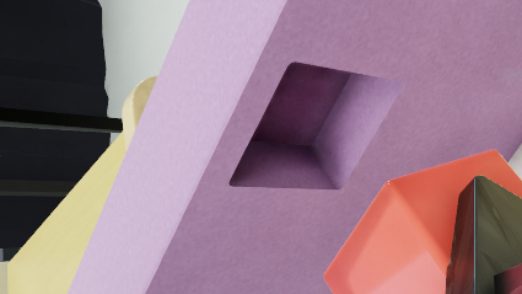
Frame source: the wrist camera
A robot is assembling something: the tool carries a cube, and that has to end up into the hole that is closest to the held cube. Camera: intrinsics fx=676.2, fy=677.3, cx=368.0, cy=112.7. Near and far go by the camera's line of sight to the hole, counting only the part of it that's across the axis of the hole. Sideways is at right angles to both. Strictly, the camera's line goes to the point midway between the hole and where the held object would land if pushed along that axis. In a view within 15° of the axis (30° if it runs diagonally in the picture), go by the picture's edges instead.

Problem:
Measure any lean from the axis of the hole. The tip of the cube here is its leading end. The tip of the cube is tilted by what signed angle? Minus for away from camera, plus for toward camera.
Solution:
+13°
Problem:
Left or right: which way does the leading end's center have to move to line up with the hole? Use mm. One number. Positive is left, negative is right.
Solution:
5
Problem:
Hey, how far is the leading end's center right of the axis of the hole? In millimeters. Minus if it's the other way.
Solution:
5
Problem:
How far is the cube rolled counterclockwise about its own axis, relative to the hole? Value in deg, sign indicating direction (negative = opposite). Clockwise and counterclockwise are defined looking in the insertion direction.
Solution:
11
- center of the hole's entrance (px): [318, 132]
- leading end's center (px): [408, 210]
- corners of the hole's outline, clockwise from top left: [290, 60], [405, 82], [341, 190], [226, 186]
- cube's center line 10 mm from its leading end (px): [438, 253]
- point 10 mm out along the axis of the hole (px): [340, 163]
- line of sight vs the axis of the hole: 49°
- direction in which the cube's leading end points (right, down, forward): [-0.54, -0.72, 0.45]
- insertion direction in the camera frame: [-0.48, -0.60, 0.63]
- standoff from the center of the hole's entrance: 29 mm
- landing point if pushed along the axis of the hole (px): [339, 118]
